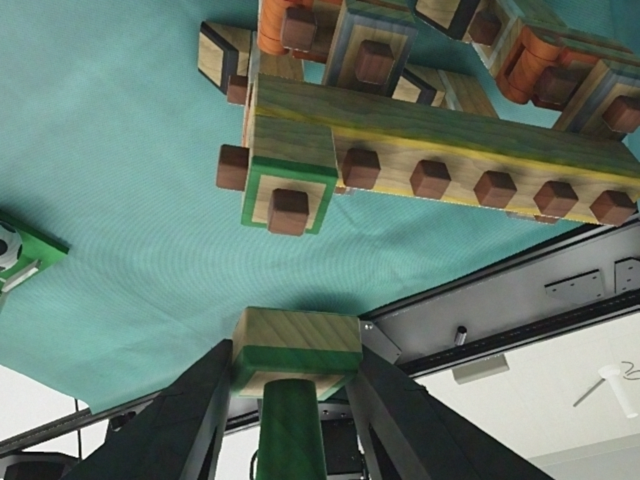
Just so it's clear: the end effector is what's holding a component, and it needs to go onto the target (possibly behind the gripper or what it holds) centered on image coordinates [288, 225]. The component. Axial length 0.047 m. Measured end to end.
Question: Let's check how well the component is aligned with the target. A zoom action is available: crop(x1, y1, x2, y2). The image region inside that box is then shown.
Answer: crop(100, 90, 490, 480)
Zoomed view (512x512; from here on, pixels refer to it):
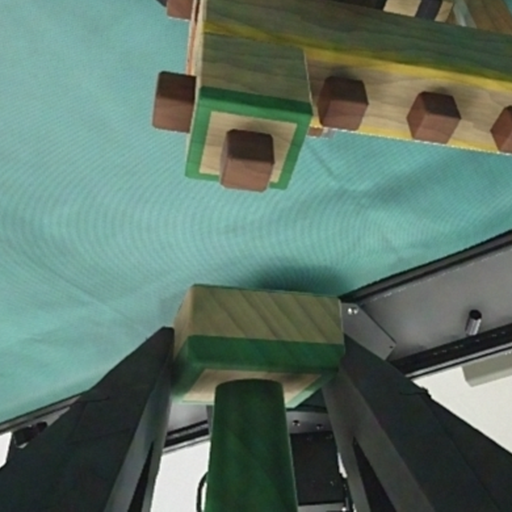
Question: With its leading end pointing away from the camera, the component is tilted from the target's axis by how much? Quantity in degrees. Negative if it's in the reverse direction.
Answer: -11
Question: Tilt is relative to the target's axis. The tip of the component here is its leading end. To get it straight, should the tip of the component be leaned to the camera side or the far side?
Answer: Lean it 11° to the far side.
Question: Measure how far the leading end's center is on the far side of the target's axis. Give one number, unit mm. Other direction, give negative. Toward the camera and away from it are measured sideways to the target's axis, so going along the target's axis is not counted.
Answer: -2.1
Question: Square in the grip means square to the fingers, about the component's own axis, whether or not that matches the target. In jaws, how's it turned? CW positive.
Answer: +13°
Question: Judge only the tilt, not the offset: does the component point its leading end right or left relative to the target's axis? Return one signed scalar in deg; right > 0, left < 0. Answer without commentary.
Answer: +1
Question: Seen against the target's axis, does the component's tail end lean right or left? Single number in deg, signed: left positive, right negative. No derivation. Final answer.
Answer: +1
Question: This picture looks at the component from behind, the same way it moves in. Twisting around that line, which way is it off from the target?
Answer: Clockwise.
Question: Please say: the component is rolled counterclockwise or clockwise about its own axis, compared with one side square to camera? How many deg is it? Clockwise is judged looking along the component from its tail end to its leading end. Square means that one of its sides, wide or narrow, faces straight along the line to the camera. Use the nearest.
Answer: Clockwise, 16 degrees
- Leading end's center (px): [248, 315]
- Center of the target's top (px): [247, 177]
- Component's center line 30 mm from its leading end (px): [250, 462]
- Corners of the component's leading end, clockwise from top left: [190, 280], [341, 293], [292, 342], [164, 334]
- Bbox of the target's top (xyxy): [220, 157, 275, 195]
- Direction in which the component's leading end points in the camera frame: [-0.05, -0.85, 0.52]
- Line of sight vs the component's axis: 69 degrees
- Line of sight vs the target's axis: 46 degrees
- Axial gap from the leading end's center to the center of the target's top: 44.4 mm
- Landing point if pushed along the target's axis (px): [244, 172]
